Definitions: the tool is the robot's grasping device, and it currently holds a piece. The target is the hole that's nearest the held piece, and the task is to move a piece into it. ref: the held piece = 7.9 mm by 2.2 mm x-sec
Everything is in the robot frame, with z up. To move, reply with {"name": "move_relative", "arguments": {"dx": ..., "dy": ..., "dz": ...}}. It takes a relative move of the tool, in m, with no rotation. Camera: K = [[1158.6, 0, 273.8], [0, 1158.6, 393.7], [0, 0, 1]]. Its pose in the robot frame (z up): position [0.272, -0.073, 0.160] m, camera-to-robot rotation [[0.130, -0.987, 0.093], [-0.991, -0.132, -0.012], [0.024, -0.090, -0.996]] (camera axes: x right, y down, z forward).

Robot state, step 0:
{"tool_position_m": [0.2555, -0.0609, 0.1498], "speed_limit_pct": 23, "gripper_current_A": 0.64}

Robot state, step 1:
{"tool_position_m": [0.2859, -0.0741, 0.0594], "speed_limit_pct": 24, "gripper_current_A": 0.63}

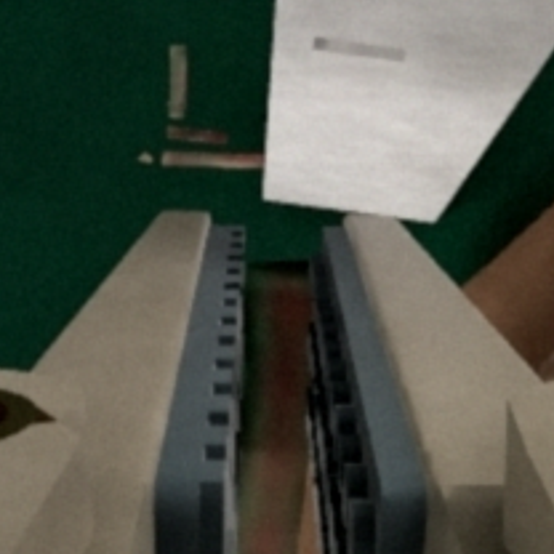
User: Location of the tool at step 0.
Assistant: [0.2555, -0.0609, 0.1498]
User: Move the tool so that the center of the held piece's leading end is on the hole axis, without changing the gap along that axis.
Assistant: {"name": "move_relative", "arguments": {"dx": 0.0000, "dy": -0.0037, "dz": 0.0033}}
